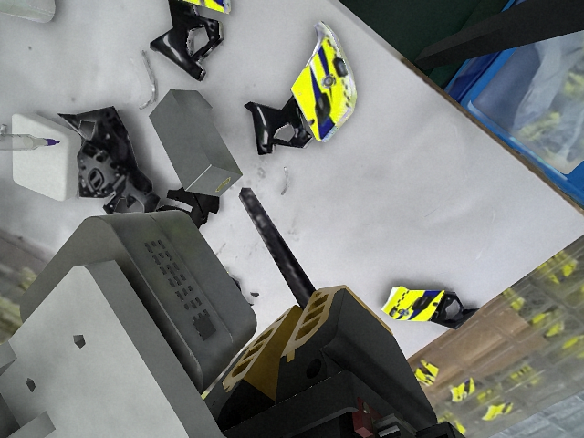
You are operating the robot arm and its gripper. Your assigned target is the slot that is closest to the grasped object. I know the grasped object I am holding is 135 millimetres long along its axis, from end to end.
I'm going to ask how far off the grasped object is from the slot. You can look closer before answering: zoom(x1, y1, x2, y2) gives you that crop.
zoom(190, 130, 290, 230)
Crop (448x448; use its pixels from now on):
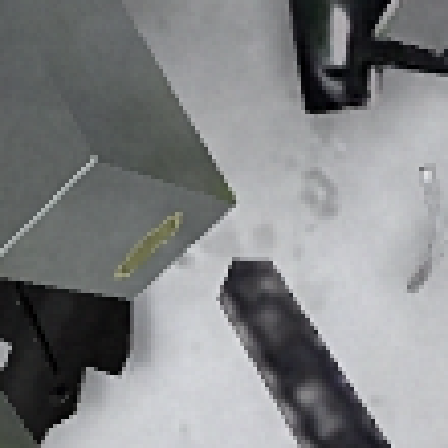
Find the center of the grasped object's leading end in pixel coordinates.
(230, 261)
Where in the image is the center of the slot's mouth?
(148, 245)
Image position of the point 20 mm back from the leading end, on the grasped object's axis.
(296, 368)
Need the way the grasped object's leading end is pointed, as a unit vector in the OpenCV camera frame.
[-0.52, -0.81, 0.28]
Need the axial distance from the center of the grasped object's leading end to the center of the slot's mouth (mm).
7.9
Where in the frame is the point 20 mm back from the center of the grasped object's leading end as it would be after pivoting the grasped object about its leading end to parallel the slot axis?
(292, 370)
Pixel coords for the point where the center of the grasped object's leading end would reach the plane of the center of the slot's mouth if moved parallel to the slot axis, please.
(207, 220)
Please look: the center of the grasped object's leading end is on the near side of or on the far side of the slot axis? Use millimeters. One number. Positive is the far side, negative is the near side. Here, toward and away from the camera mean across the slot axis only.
1.3
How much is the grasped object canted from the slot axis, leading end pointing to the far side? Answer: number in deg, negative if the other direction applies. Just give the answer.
-0.6
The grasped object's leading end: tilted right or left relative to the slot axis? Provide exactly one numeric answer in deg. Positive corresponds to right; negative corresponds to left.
-1.7
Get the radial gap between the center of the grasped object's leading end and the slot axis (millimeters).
9.6
